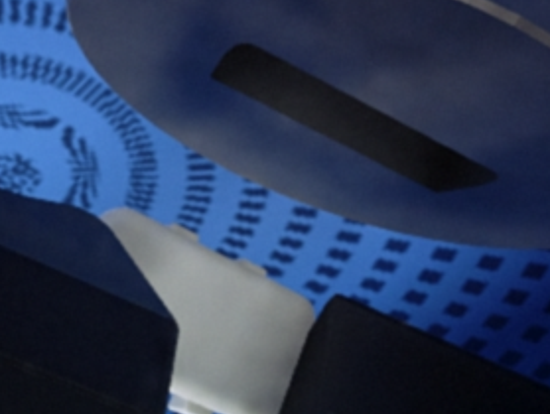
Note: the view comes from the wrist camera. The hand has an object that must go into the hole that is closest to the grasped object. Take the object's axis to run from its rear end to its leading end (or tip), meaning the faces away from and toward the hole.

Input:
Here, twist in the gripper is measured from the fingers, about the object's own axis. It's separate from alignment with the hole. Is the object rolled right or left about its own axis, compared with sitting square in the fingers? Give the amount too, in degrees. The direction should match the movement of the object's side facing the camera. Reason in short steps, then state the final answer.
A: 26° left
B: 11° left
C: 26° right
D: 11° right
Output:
Across its leading end, its midline runs from [117, 195] to [302, 290]
Square in the fingers, that would run from [111, 198] to [311, 289]
So it's rolled about 11° right
So: D
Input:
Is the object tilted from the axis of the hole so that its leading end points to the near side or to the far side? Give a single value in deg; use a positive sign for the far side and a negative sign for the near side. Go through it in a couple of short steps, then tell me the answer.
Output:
Leading end at [213, 245]
10 mm back along its center line: [175, 340]
If it were straight, that would be at [177, 341]
The difference has a component of 0.1 px to the far side
At about 1.66 px/mm, that's 0.1 / 1.66 = 0.1 mm
Its rear end leans asin(0.1 / 10) = 1° that way, so its leading end points to the near side
So: -1
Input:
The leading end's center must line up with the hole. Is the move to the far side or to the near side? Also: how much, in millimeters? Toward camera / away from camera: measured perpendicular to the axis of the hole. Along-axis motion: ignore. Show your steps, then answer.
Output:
Leading end at [213, 245], hole at [352, 125]
Gap along the axis ≈ 13.5 mm
Pushed straight in, it lands at [260, 122]
Its miss has a component of 29.5 px to the far side
Scale that way ≈ 3.8 px/mm
Offset = 29.5 / 3.8 = 7.8 mm
So: near side, 7.8 mm
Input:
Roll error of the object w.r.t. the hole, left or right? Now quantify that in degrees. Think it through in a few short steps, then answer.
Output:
Across its leading end, its midline runs from [117, 195] to [302, 290]
Matched to the hole, that would run from [113, 197] to [308, 289]
So it's rolled about 7° right
So: right, 7°
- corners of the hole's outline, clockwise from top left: [201, 72], [243, 38], [505, 177], [443, 196]
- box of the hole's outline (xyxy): [201, 38, 505, 196]
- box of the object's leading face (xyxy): [120, 193, 312, 290]
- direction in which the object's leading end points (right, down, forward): [0.34, -0.90, 0.27]
